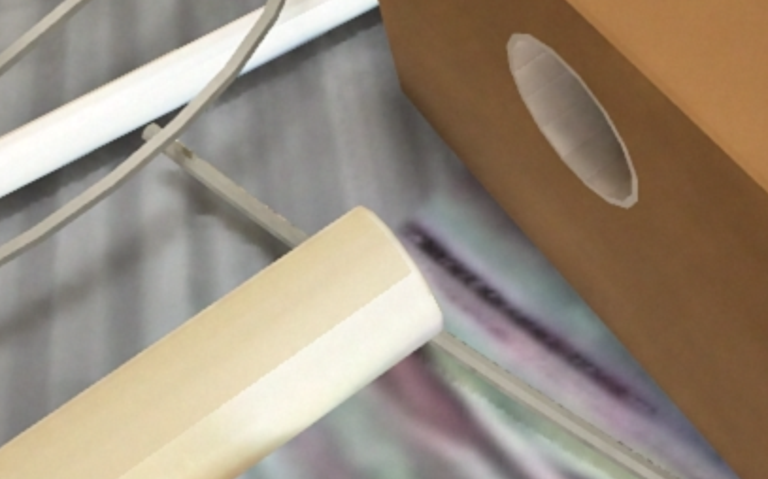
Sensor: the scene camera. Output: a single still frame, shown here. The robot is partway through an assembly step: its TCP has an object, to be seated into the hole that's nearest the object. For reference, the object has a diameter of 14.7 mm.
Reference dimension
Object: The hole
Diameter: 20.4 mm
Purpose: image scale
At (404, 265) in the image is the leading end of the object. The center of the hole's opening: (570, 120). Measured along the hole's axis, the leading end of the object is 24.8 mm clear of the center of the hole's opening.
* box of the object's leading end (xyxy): [361, 203, 448, 327]
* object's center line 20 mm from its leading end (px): (234, 383)
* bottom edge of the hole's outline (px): (626, 200)
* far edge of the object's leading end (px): (395, 270)
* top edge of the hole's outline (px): (515, 42)
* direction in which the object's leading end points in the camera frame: [0.82, -0.53, 0.23]
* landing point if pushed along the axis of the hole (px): (598, 130)
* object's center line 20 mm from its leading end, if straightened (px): (234, 383)
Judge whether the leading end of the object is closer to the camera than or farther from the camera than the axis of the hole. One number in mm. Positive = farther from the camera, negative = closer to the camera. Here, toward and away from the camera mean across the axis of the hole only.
-6.0
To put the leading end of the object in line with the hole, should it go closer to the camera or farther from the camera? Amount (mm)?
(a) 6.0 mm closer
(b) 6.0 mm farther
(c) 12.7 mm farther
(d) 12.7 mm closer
b
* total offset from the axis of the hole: 6.5 mm
